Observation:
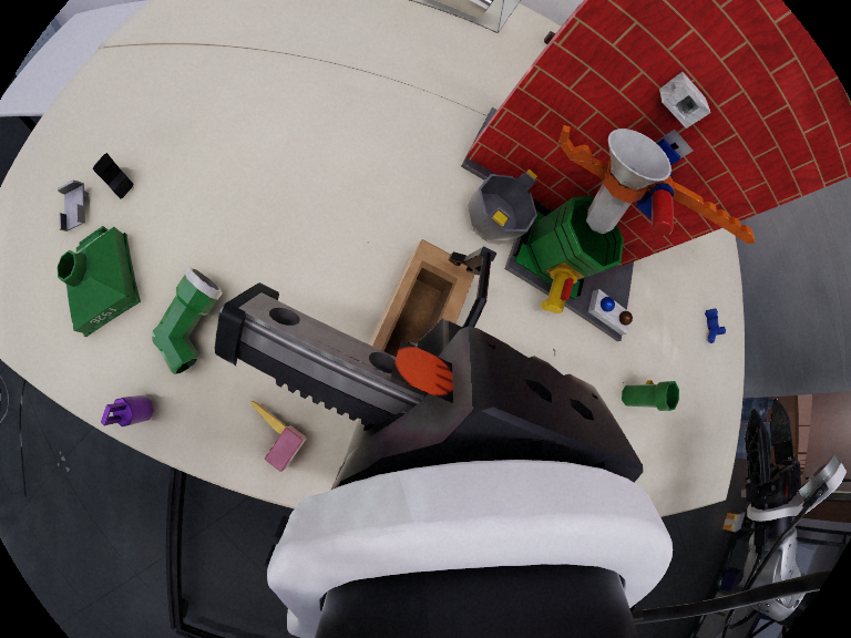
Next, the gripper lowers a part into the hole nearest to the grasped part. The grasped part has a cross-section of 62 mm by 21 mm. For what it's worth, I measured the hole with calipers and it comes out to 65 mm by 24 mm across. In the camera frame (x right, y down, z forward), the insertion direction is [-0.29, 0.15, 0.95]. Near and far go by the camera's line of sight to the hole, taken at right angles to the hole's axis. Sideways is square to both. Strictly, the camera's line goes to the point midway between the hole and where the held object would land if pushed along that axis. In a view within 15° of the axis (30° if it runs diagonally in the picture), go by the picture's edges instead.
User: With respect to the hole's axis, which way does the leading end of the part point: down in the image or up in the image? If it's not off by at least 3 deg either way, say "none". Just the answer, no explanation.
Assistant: up
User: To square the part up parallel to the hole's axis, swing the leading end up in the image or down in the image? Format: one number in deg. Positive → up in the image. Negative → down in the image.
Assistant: -5
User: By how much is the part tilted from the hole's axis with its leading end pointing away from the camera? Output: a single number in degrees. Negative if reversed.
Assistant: 16
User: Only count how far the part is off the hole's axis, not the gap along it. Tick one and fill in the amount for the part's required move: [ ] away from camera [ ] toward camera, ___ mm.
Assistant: Toward camera, 12.2 mm
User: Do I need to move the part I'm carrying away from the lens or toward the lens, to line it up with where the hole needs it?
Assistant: I need to move it toward the lens.
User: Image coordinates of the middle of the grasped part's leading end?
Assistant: [442, 307]
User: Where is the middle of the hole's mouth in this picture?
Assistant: [418, 318]
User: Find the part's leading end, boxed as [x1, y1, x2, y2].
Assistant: [412, 258, 472, 357]
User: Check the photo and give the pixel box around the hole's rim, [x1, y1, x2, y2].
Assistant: [381, 267, 453, 373]
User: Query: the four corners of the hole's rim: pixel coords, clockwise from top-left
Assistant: [421, 267], [453, 283], [415, 373], [381, 357]
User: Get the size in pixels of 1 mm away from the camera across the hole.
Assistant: 1.5
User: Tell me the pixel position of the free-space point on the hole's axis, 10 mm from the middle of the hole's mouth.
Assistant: [423, 316]
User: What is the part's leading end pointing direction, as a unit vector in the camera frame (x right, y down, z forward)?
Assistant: [-0.10, -0.06, 0.99]
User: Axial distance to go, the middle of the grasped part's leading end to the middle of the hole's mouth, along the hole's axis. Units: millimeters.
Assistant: 14.1 mm
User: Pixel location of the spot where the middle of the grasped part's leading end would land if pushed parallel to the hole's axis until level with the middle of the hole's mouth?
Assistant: [435, 311]
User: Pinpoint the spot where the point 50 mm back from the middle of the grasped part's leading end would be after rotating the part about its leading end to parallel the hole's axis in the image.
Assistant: [478, 288]
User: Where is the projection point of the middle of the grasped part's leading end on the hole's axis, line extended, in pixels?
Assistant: [425, 315]
